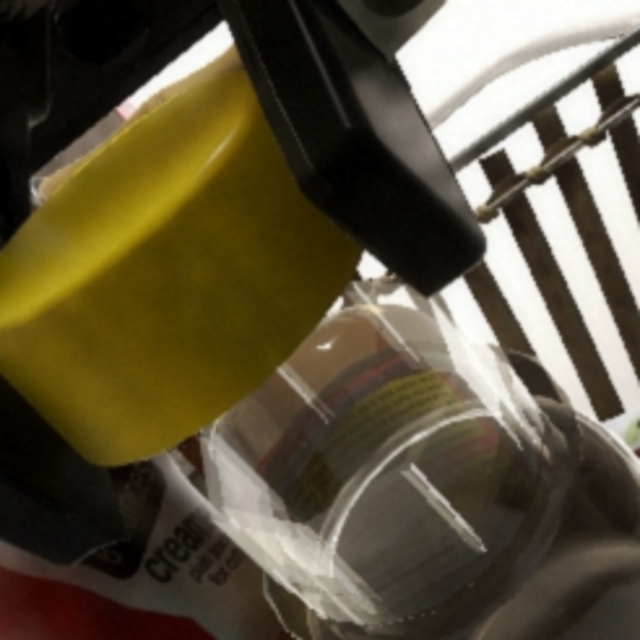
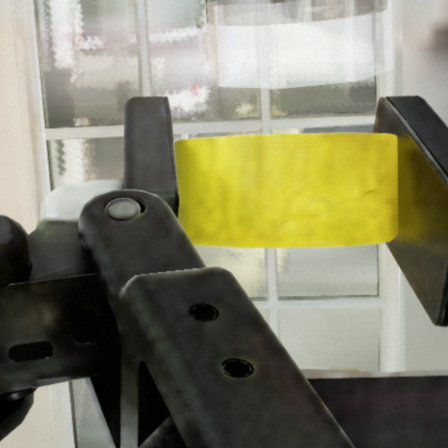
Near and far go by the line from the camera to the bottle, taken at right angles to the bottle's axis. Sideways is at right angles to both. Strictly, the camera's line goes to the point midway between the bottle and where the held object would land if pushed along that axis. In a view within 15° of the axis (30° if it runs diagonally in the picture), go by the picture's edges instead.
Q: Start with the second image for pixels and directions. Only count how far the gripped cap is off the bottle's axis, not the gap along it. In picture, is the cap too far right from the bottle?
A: No
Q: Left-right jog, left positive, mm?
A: -2.8 mm
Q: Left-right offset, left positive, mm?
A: 2.8 mm
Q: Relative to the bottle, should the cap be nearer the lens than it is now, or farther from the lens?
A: Farther
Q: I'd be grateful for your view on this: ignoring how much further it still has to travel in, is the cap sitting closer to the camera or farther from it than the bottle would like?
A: closer
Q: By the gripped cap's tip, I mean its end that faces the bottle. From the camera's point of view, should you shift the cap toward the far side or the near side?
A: The far side
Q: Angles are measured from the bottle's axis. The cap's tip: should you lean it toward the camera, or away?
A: toward
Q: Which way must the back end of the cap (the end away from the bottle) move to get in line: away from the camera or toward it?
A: Away from the camera
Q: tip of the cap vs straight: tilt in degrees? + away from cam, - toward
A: +13.7°
